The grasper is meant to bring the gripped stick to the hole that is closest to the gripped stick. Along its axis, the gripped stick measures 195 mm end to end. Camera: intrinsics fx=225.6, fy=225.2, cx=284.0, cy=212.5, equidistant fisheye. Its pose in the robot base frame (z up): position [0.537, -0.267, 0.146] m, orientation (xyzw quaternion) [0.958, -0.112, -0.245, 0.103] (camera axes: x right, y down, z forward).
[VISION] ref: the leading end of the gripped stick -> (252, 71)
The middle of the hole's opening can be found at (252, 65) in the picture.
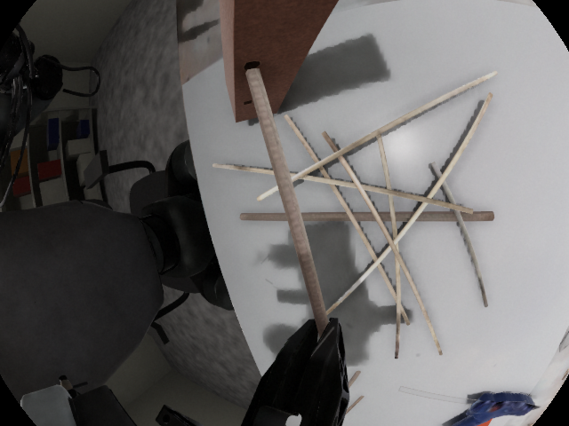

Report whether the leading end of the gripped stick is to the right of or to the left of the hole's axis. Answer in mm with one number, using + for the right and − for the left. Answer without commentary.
-0.6
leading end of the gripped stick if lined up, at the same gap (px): (252, 68)
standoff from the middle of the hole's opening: 1.7 mm
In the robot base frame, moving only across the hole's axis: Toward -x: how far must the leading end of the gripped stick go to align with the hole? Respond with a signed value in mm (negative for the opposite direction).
-1.9
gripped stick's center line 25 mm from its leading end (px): (266, 120)
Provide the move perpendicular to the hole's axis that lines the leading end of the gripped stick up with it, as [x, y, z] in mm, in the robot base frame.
[1.9, 0.0, 2.4]
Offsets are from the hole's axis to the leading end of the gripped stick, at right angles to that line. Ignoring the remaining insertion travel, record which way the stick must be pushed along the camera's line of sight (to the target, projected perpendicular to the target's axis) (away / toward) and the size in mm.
Toward, 3.0 mm
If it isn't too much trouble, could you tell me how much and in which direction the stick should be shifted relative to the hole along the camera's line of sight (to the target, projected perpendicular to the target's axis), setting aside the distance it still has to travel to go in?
3.0 mm toward the camera
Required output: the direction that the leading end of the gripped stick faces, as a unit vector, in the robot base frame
[0.00, 1.00, 0.00]
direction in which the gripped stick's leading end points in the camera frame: [-0.27, -0.95, -0.14]
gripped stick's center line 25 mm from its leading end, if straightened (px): (266, 120)
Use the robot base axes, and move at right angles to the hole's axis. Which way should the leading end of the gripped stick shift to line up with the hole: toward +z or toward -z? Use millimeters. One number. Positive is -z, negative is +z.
-2.4
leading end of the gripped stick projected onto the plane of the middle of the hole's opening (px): (251, 69)
